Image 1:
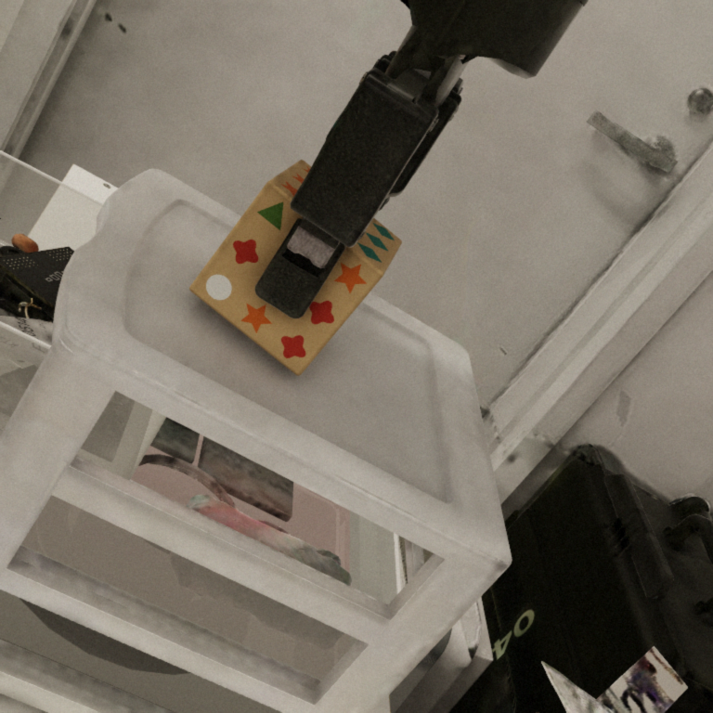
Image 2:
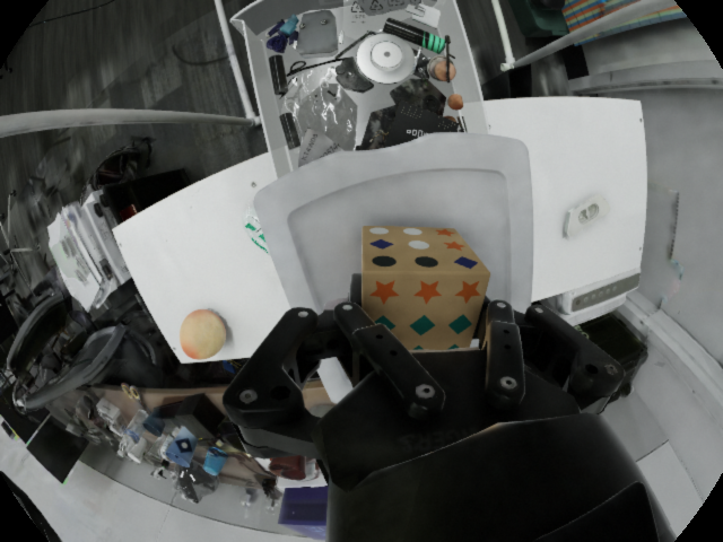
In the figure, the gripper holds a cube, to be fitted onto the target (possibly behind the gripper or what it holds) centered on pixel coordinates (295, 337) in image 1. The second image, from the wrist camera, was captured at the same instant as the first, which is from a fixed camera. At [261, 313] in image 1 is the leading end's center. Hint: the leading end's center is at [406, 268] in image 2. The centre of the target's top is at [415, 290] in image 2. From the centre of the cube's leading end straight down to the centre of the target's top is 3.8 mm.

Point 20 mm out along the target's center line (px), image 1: [318, 303]
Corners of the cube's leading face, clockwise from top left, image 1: [186, 289], [228, 256], [326, 334], [298, 378]
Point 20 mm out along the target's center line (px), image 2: [419, 305]
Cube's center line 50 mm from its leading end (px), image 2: [419, 315]
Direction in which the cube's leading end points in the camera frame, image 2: [0.00, -0.48, 0.88]
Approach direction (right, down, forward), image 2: [0.04, -0.41, 0.91]
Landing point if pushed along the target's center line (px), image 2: [405, 266]
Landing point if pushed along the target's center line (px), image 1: [256, 320]
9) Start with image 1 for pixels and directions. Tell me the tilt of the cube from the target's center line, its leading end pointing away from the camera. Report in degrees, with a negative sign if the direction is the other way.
-2
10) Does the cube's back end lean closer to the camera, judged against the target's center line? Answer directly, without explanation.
No
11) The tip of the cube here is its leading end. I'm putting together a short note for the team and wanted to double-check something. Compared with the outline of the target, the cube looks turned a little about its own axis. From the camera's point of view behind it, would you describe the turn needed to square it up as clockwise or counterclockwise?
Counterclockwise
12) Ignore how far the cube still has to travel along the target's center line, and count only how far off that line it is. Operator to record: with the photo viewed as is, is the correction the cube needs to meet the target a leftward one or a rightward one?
Rightward
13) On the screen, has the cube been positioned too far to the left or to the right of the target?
It has been positioned too far to the left.
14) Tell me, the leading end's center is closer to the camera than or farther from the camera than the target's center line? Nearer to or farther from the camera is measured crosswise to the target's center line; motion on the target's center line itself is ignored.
Closer
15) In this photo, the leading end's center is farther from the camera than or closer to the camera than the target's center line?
Closer
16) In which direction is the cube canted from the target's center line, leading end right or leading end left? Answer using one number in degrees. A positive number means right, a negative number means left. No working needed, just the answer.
-4
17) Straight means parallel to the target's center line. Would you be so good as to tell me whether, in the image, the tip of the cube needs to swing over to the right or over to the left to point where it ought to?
It needs to swing 4° over to the right.
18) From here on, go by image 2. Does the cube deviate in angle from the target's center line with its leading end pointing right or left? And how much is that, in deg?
Left, 1 degree
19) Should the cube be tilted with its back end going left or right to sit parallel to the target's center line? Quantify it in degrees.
Left, 1 degree
